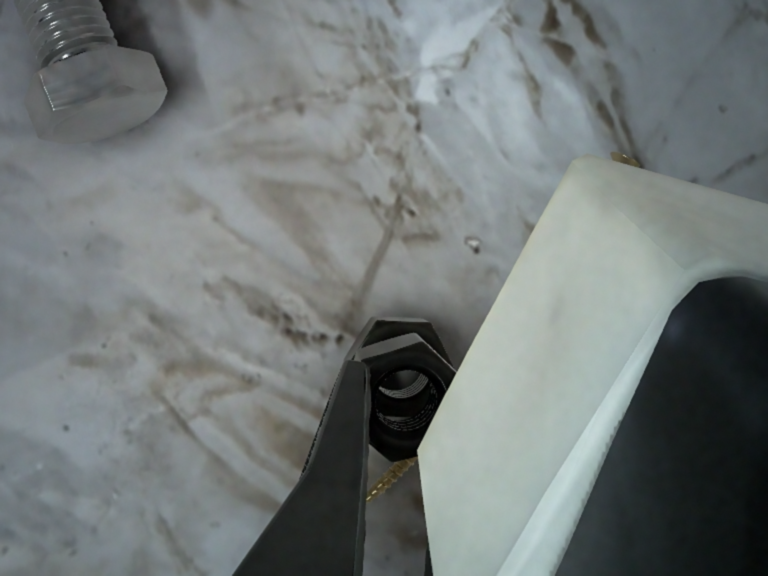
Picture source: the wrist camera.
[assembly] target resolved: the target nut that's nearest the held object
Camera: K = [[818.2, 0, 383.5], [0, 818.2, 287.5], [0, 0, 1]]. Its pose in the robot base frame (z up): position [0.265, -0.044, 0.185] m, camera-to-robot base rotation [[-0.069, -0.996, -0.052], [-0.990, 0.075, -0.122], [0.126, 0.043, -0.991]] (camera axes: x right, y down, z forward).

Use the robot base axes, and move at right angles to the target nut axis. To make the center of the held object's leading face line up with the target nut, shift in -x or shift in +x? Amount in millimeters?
2.1 mm +x
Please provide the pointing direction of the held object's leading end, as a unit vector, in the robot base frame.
[0.07, -0.01, -1.00]
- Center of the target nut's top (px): [401, 369]
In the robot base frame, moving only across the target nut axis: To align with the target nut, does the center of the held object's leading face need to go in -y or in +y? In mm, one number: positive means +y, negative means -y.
-2.2
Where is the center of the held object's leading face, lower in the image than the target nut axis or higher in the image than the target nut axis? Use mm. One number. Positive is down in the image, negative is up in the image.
2.3
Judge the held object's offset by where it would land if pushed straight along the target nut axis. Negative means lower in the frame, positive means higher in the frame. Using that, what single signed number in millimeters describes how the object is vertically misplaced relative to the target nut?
-2.3 mm
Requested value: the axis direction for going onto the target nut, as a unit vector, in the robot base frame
[0.00, 0.00, -1.00]
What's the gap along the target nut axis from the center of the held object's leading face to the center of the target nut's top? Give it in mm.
Unclear when looking along the axis: roughly 8 to 27 mm. A look from the side would help.
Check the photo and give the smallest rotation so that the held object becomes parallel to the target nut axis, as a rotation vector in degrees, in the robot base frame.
[1, 4, 0]
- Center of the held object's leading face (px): [399, 388]
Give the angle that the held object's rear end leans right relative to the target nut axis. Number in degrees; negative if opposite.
-1
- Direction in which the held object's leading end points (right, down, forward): [-0.12, -0.11, 0.99]
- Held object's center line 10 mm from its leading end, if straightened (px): [406, 397]
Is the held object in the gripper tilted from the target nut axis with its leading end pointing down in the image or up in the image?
Up
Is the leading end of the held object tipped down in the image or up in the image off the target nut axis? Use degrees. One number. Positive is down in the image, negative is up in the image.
-4
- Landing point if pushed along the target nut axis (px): [392, 380]
